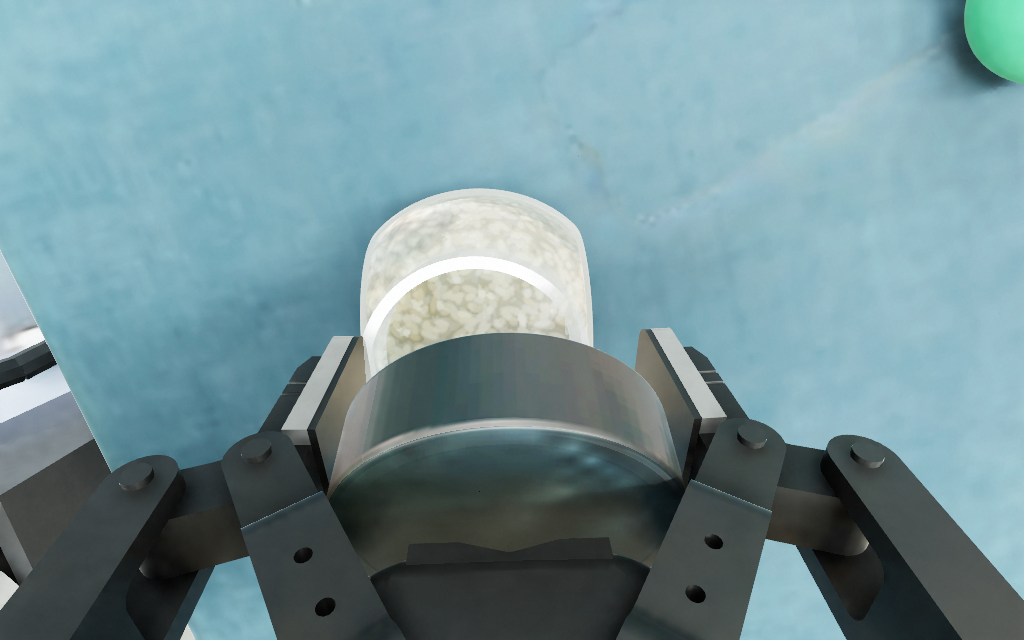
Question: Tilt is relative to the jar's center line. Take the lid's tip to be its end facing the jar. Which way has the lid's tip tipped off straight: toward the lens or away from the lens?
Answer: Toward the lens, by 28°.
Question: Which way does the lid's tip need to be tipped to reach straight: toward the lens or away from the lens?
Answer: Away from the lens, by 28°.
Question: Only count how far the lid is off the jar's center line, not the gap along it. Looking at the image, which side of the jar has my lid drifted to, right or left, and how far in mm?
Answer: Right, 7.4 mm
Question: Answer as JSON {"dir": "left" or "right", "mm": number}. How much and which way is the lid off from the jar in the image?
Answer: {"dir": "right", "mm": 7.4}
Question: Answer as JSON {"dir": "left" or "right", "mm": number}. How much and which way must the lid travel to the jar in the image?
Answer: {"dir": "left", "mm": 7.4}
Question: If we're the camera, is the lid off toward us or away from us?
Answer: away from us
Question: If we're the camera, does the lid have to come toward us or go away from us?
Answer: toward us
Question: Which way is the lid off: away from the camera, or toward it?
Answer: away
